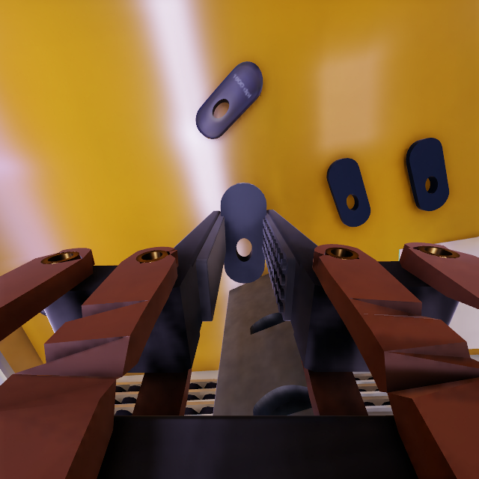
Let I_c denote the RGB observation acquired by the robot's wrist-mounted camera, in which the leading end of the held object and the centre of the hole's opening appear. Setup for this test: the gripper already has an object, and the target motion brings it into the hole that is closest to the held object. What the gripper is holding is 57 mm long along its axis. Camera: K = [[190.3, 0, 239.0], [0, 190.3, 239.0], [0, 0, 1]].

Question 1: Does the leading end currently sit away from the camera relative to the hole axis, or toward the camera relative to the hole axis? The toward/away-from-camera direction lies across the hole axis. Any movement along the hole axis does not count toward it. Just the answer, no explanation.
Toward
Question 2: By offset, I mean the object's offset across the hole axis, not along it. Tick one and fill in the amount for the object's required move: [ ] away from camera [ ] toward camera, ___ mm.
Away from camera, 2.2 mm
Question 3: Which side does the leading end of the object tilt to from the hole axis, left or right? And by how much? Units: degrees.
Left, 25°
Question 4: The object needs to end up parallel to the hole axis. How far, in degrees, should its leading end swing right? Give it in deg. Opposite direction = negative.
25
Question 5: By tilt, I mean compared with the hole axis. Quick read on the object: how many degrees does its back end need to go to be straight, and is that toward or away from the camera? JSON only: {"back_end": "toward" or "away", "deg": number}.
{"back_end": "away", "deg": 10}
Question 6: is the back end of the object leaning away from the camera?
no
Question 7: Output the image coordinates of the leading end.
(244, 280)
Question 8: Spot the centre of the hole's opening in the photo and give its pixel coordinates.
(268, 321)
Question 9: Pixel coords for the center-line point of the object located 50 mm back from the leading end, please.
(243, 196)
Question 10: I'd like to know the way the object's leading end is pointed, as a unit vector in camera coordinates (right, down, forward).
[0.02, 0.93, 0.36]
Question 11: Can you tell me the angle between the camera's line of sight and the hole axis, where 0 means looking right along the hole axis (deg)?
50°
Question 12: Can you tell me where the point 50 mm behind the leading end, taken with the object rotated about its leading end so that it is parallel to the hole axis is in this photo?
(201, 207)
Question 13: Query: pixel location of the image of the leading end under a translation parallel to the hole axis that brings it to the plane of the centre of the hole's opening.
(269, 323)
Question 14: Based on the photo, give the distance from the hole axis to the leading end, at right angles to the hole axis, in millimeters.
2.2 mm
